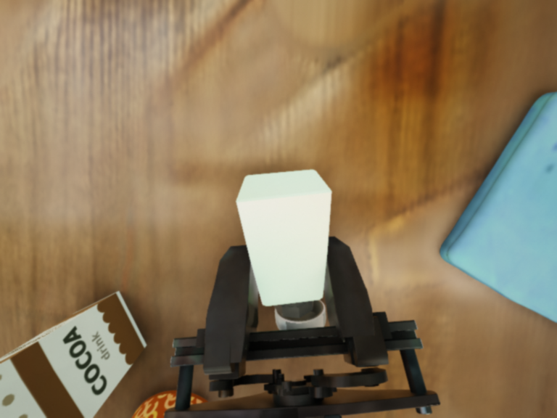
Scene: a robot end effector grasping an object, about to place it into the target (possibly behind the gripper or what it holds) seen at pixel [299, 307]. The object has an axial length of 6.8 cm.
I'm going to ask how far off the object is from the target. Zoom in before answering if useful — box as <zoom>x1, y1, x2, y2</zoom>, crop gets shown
<zoom>220, 140, 400, 320</zoom>
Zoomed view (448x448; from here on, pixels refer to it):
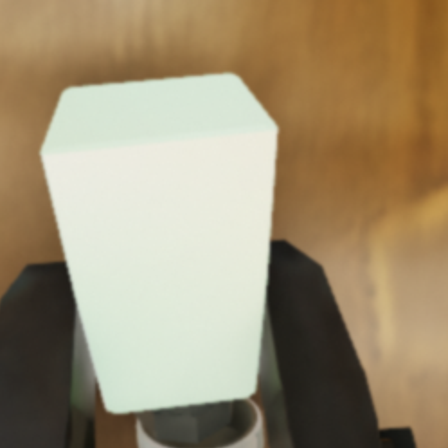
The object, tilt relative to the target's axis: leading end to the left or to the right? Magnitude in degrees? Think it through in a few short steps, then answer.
Leading end at (184, 403)
50 mm back along its center line: (167, 197)
If it were straight, that would be at (165, 177)
The difference has a component of 0.9 px to the right
At about 5.1 px/mm, that's 0.9 / 5.1 = 0.2 mm
Its tail end leans asin(0.2 / 50) = 0° that way
So: 0°
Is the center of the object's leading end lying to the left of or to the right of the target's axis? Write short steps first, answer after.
Leading end at (184, 403), target at (198, 415)
Gap along the axis ≈ 3.4 mm
Pushed straight in, it lands at (185, 417)
Its miss has a component of 13.5 px to the left
Scale that way ≈ 4.56 px/mm
Offset = 13.5 / 4.56 = 3.0 mm
So: Left
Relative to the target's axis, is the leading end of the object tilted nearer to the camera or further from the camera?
Further
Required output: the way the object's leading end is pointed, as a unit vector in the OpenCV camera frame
[0.09, 0.91, 0.40]
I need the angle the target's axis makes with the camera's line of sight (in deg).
59°
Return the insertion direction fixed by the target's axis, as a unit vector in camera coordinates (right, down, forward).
[0.09, 0.99, 0.15]
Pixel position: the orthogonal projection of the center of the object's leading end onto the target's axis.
(197, 401)
